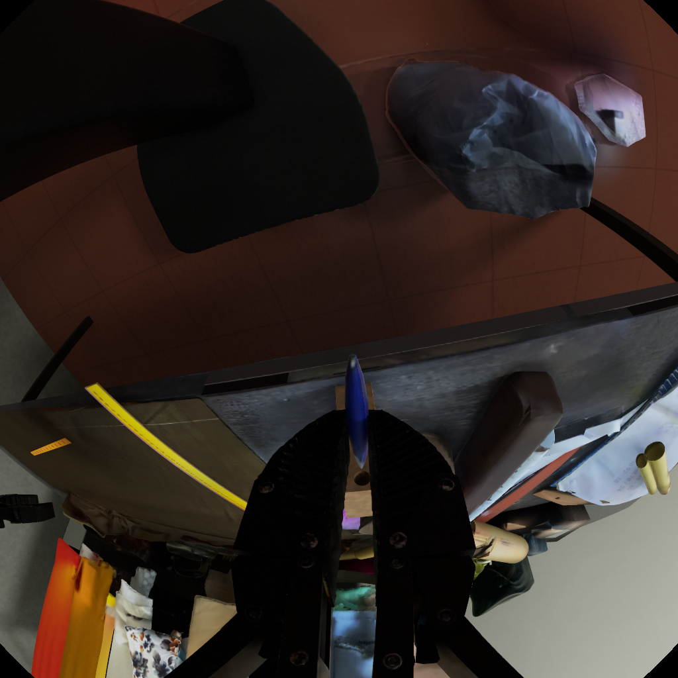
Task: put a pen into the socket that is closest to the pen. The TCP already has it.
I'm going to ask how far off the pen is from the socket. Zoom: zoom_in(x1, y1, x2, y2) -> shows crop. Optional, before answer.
zoom_in(320, 430, 420, 530)
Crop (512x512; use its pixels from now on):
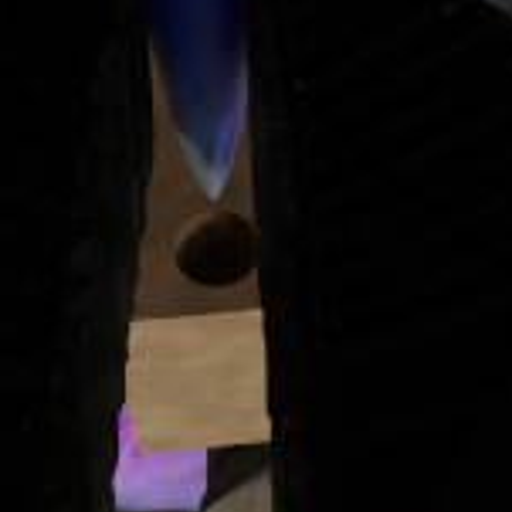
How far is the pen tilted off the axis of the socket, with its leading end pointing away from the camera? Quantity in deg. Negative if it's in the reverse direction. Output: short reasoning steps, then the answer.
If it were straight, the pen would be seen about 26° from end-on
It's seen about 25° from end-on
Its tail end leans 26 - 25 = 1° toward the camera, so its leading end points away from the camera
Final answer: 1
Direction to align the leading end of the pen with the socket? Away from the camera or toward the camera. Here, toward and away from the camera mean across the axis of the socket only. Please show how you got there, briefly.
Leading end at [213, 193], socket at [216, 248]
Gap along the axis ≈ 22.6 mm
Pushed straight in, it lands at [220, 275]
Its miss has a component of 27.2 px toward the camera
Scale that way ≈ 7.48 px/mm
Offset = 27.2 / 7.48 = 3.6 mm
Final answer: Away
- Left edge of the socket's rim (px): [173, 251]
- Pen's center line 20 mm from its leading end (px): [207, 107]
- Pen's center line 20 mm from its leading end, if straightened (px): [205, 104]
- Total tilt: 1 degree
